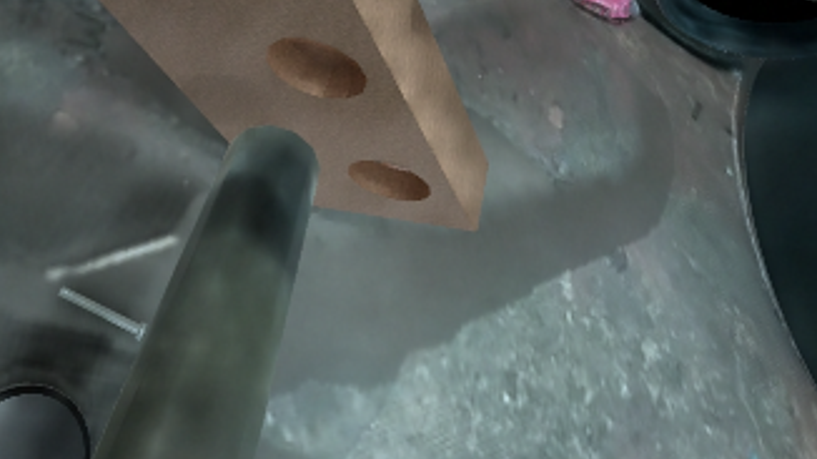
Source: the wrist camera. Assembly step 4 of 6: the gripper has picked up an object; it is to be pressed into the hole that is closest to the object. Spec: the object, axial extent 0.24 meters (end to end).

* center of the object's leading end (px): (274, 159)
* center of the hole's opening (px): (315, 70)
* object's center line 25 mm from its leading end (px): (252, 220)
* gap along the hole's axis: 32 mm
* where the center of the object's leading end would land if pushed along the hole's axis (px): (307, 69)
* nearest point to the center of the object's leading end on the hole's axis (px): (283, 160)

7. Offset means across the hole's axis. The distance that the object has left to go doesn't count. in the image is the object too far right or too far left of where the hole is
too far left

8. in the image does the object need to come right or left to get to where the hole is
right

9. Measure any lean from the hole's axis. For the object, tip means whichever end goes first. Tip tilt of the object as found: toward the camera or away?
As found, the tip is tilted 26.7° away from the camera.

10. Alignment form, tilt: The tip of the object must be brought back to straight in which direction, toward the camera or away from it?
The tip must be brought back 26.7° toward the camera.

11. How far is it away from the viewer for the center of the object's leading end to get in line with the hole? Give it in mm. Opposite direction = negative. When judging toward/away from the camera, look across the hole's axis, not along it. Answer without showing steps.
-2

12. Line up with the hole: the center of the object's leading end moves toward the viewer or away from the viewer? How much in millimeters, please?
2 mm toward
